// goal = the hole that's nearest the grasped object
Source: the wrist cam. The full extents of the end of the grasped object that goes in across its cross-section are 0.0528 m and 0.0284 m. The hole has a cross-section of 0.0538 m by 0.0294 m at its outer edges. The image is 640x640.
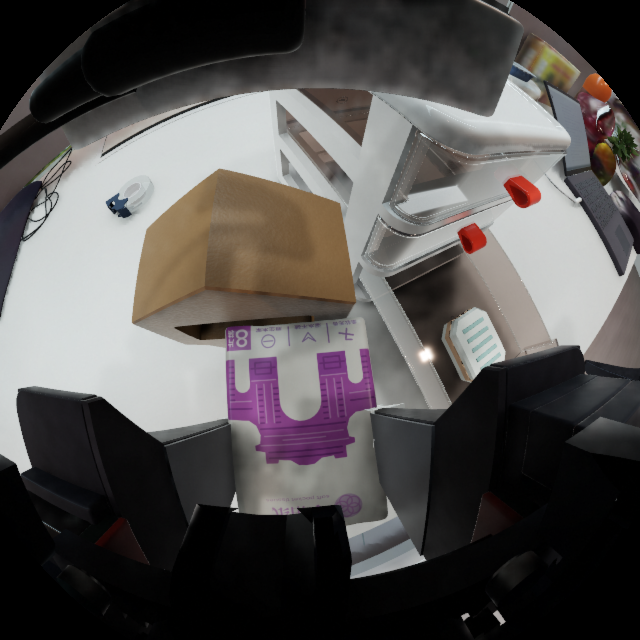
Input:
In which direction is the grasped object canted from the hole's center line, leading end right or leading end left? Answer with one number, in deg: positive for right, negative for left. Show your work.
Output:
Leading end at [295, 331]
50 mm back along its center line: [307, 456]
If it were straight, that would be at [307, 453]
The difference has a component of 1.2 px left
At about 2.57 px/mm, that's 1.2 / 2.57 = 0.5 mm
Its rear end leans asin(0.5 / 50) = 1° that way, so its leading end points right
Final answer: 1
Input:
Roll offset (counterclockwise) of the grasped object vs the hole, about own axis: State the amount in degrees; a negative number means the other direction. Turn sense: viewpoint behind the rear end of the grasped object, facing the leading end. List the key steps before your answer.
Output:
Across its leading end, its midline runs from [233, 336] to [358, 325]
Matched to the hole, that would run from [233, 336] to [358, 325]
So it's rolled about 0°
Final answer: 0
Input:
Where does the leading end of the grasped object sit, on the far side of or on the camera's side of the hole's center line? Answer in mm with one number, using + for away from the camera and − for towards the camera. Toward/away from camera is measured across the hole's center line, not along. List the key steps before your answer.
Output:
Leading end at [295, 331], hole at [247, 329]
Gap along the axis ≈ 1.5 mm
Pushed straight in, it lands at [295, 327]
Its miss has a component of 0.5 px away from the camera
Scale that way ≈ 0.55 px/mm
Offset = 0.5 / 0.55 = 0.9 mm
Final answer: 0.9
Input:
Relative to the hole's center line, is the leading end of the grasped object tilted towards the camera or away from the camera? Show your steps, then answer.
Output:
Leading end at [295, 331]
50 mm back along its center line: [307, 456]
If it were straight, that would be at [307, 453]
The difference has a component of 3.5 px towards the camera
At about 0.72 px/mm, that's 3.5 / 0.72 = 4.9 mm
Its rear end leans asin(4.9 / 50) = 6° that way, so its leading end points away from the camera
Final answer: Away
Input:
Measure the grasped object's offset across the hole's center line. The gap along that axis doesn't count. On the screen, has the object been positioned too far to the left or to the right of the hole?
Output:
It has been positioned too far to the right.
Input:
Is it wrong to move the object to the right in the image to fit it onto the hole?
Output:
Yes
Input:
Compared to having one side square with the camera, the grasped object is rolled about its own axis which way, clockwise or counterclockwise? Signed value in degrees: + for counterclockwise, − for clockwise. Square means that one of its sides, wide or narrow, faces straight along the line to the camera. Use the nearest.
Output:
1
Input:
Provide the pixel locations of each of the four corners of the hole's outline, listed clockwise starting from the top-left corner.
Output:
[170, 326], [315, 314], [313, 331], [200, 340]
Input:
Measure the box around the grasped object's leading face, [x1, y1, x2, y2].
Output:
[223, 313, 365, 344]
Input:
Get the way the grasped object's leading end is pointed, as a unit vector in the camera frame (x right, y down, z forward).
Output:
[-0.10, -0.94, 0.33]
